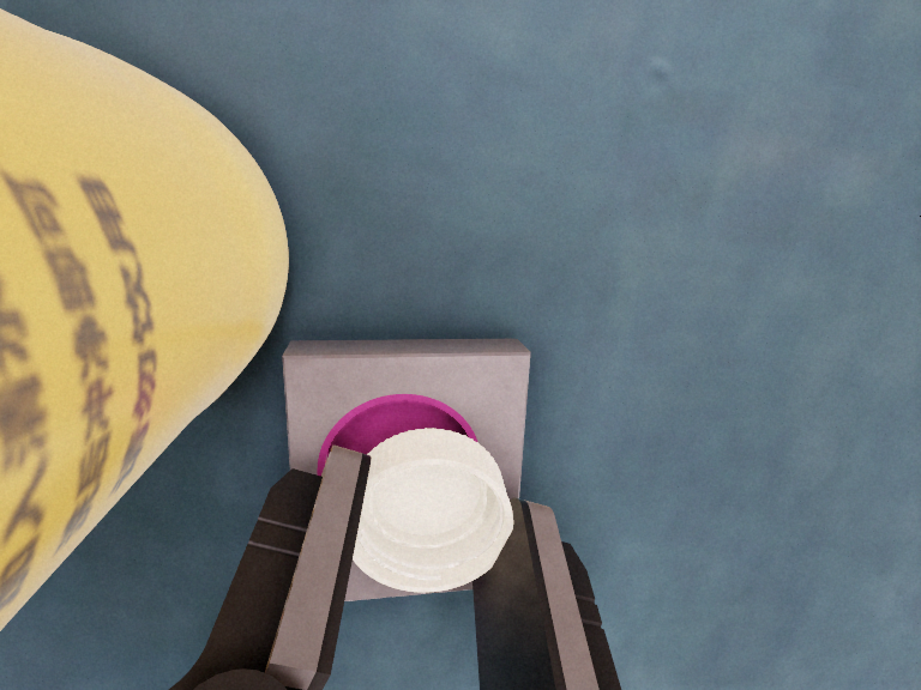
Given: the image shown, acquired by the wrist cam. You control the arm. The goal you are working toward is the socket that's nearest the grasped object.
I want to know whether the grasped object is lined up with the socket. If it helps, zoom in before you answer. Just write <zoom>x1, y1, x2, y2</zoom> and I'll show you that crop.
<zoom>260, 320, 580, 640</zoom>
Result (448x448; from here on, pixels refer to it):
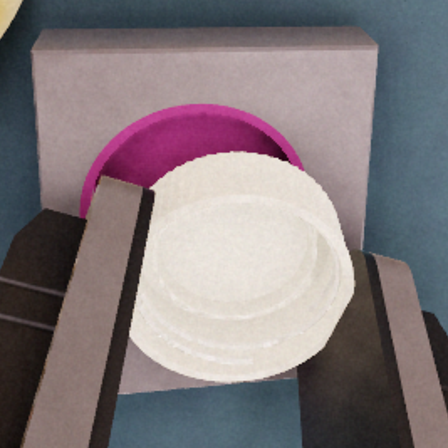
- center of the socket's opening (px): (197, 210)
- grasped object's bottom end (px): (234, 238)
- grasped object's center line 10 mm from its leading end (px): (236, 289)
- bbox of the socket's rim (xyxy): [90, 113, 300, 298]
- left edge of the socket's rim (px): (91, 227)
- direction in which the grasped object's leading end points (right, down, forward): [-0.08, -0.39, 0.92]
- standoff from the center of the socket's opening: 7.3 mm
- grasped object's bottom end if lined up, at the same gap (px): (200, 237)
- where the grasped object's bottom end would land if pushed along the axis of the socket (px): (229, 210)

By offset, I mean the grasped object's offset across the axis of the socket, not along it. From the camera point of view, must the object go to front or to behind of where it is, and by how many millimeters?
To front, 1.0 mm

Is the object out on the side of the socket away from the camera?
Yes

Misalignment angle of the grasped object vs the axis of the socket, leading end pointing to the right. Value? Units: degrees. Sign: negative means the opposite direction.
5

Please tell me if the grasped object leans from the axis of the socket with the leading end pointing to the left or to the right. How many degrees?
right, 5 degrees

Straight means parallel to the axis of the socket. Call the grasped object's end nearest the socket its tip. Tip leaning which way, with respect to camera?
Toward the camera.

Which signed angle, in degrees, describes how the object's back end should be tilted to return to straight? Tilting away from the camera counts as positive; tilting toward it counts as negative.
-6°

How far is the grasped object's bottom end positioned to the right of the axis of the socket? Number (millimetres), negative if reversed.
4.7

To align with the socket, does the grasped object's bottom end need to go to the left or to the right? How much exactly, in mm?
left, 4.7 mm
